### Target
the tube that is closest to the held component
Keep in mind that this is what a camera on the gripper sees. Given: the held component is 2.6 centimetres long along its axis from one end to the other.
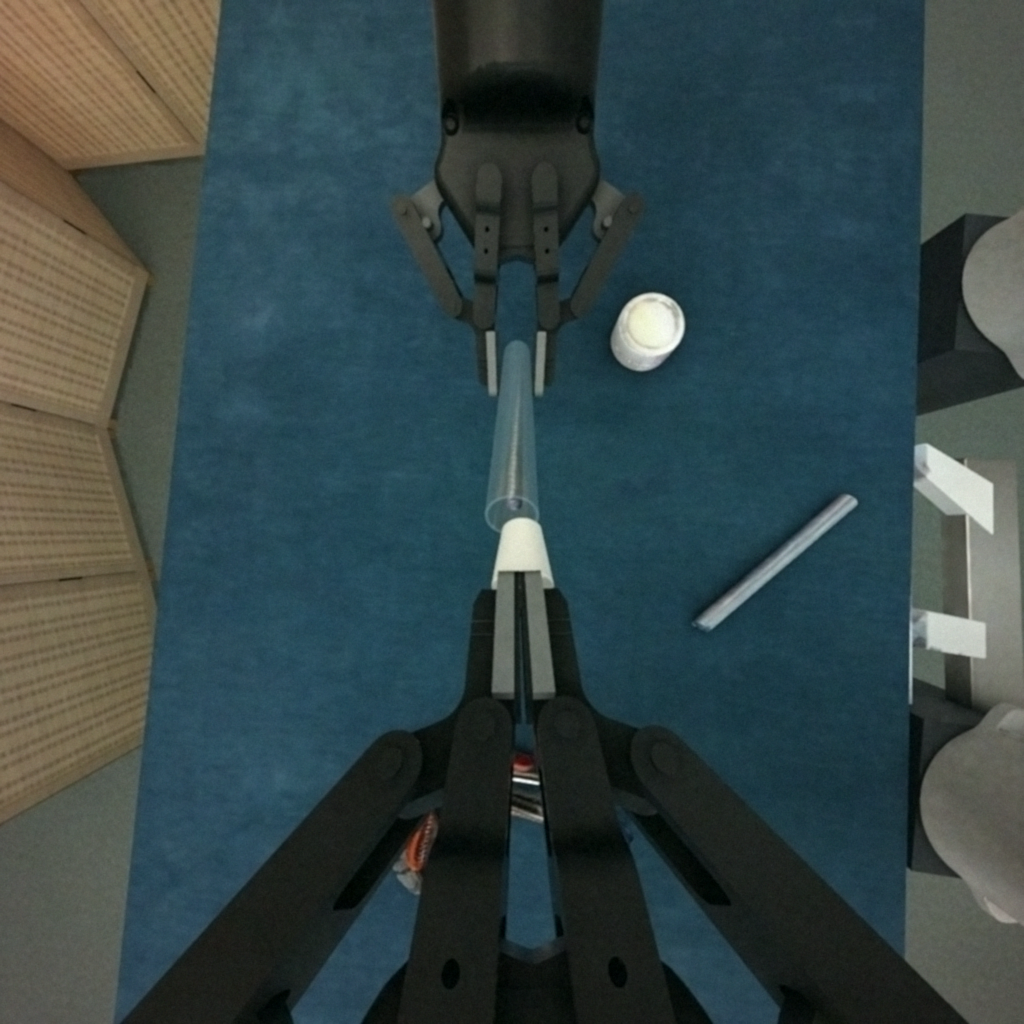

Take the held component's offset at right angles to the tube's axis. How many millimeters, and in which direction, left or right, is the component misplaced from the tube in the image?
4 mm, right

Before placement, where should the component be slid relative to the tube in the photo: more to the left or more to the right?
It should be slid more to the left.

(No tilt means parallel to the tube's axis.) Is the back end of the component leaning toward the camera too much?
No

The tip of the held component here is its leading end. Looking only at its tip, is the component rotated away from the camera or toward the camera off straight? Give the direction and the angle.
Toward the camera, 4°

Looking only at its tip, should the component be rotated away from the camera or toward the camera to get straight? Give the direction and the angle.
Away from the camera, 4°

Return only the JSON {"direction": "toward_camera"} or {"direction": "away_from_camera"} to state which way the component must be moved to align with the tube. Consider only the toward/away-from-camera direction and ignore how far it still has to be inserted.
{"direction": "toward_camera"}

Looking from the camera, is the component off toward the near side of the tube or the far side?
Far side

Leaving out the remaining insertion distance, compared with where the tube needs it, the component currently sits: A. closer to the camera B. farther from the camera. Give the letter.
B
